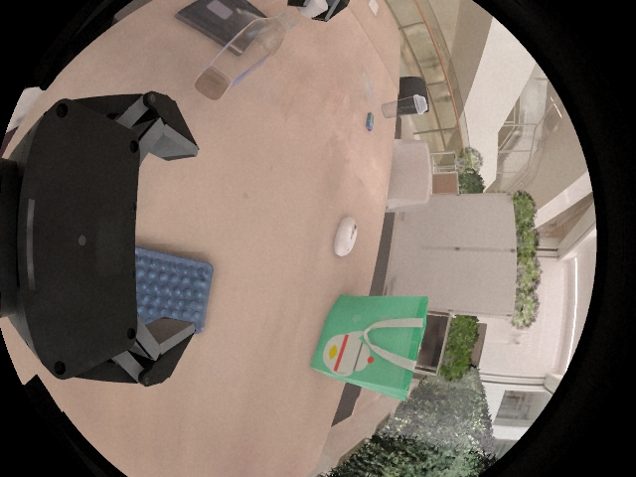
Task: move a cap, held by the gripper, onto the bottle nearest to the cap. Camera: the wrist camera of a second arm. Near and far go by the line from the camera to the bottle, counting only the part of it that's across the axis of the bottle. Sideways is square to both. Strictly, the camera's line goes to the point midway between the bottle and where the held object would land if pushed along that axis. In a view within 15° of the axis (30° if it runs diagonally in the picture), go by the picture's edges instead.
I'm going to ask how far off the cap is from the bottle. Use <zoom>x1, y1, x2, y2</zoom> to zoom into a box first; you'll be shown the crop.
<zoom>240, 0, 340, 100</zoom>
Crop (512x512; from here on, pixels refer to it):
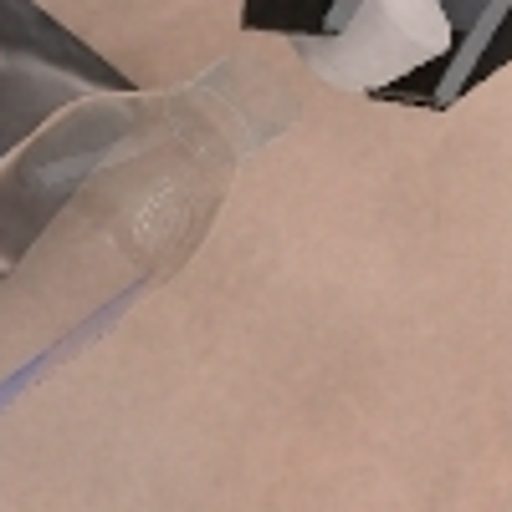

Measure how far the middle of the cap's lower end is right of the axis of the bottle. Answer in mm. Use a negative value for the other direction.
-1.3

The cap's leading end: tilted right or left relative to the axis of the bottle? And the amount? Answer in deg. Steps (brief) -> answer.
Leading end at [323, 46]
20 mm back along its center line: [393, 6]
If it were straight, that would be at [393, 6]
The difference has a component of 0.1 px left
At about 4.09 px/mm, that's 0.1 / 4.09 = 0.0 mm
Its back end leans asin(0.0 / 20) = 0° that way
Answer: 0 degrees

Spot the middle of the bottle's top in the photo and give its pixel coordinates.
[258, 93]

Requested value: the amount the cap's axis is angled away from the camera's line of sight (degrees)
66 degrees

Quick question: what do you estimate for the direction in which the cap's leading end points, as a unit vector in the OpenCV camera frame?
[-0.78, -0.03, 0.62]

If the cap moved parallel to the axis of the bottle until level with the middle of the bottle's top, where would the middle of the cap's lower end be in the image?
[249, 93]
